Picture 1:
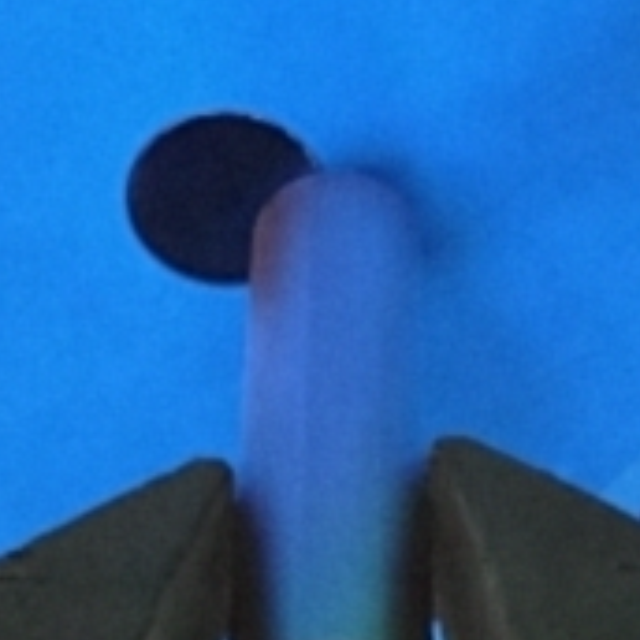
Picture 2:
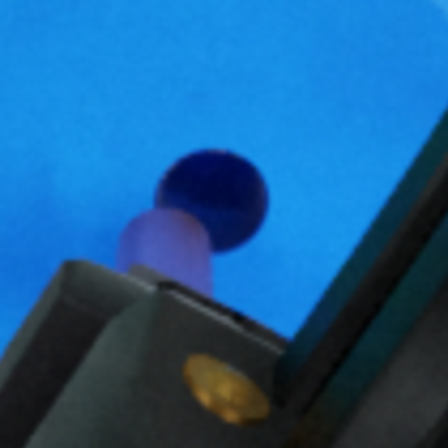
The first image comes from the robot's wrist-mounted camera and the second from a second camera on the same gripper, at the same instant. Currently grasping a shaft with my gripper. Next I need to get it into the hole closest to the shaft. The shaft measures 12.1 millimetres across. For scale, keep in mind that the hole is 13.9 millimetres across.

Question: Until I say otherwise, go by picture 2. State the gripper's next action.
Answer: Move the shaft 6.5 mm right and 5.2 mm to the near side. Then guide it straight in.
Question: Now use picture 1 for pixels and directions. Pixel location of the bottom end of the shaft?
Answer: (336, 240)
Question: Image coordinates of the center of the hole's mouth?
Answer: (226, 200)
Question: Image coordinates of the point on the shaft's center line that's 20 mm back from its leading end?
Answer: (334, 398)
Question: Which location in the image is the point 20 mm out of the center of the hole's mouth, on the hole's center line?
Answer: (212, 348)
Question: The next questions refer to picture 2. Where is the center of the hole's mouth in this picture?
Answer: (211, 203)
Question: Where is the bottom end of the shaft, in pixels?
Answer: (164, 249)
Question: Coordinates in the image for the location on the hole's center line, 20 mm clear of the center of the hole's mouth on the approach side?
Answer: (219, 269)
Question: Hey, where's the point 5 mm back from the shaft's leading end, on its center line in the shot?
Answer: (163, 265)
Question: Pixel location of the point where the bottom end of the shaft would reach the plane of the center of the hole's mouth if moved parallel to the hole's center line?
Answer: (164, 243)
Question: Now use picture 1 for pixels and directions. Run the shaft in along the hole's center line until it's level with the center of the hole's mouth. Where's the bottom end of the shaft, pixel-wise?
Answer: (336, 228)
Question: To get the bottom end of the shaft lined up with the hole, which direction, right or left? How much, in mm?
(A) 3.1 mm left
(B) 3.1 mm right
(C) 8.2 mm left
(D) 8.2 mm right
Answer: C
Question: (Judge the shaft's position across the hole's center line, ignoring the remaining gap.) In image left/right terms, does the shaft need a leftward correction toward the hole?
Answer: Yes
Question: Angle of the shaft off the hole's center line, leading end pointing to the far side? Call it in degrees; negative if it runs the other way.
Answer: -1
